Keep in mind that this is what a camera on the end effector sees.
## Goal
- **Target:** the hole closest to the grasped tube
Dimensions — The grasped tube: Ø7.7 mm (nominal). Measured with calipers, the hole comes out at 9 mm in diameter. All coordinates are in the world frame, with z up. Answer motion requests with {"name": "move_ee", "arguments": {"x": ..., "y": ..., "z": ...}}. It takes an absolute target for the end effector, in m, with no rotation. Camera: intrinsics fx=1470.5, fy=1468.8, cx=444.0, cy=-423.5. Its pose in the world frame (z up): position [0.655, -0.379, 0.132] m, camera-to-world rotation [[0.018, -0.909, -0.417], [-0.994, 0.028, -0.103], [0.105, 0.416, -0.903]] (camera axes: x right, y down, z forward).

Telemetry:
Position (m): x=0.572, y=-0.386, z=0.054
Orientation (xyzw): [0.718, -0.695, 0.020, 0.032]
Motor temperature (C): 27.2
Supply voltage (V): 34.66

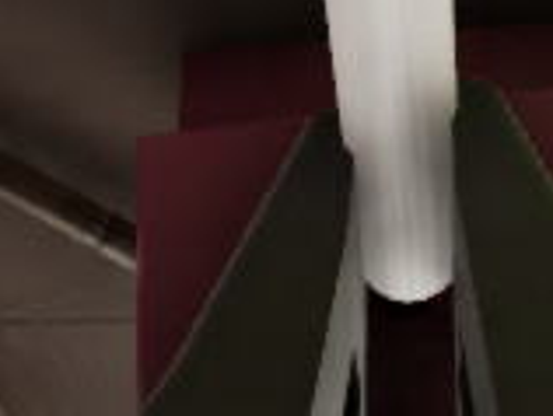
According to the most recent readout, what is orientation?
[0.718, -0.695, 0.020, 0.032]

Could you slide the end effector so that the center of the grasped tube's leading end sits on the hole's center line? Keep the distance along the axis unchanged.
{"name": "move_ee", "arguments": {"x": 0.573, "y": -0.386, "z": 0.052}}
